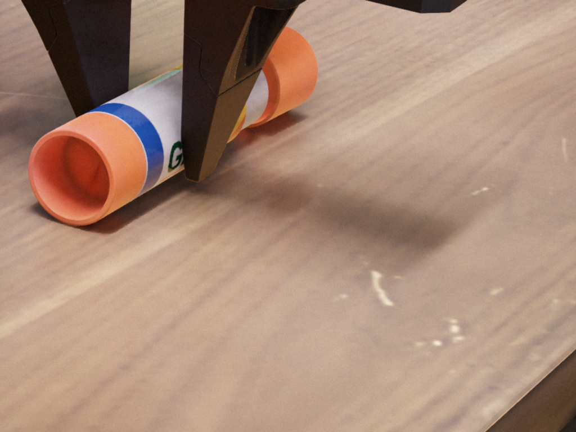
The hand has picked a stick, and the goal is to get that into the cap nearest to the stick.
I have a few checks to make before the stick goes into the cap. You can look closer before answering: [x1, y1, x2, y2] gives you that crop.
[0, 0, 290, 290]
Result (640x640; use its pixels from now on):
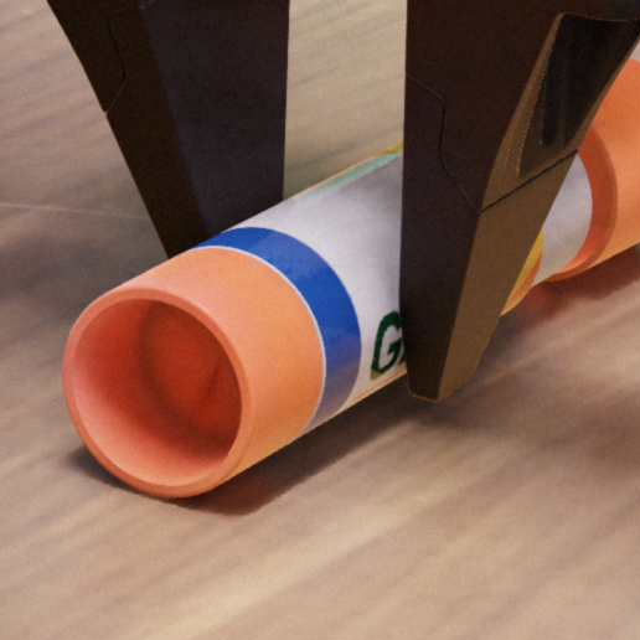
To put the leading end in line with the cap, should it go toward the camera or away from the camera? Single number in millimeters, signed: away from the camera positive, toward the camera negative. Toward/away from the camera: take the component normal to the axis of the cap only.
-0.4
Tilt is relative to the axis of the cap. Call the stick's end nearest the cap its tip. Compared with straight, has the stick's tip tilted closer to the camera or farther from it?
Farther from the camera.
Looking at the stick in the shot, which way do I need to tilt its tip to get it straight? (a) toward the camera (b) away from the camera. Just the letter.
a
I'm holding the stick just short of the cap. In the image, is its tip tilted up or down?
Up
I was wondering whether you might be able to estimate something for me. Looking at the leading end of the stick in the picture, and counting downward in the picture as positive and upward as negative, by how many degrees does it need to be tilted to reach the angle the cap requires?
+2°
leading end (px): [512, 194]
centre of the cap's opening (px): [532, 185]
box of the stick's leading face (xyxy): [432, 107, 592, 281]
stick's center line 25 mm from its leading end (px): [428, 241]
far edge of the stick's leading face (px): [442, 226]
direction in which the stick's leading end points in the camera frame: [0.42, -0.30, 0.86]
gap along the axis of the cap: 4.8 mm
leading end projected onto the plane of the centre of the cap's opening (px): [530, 186]
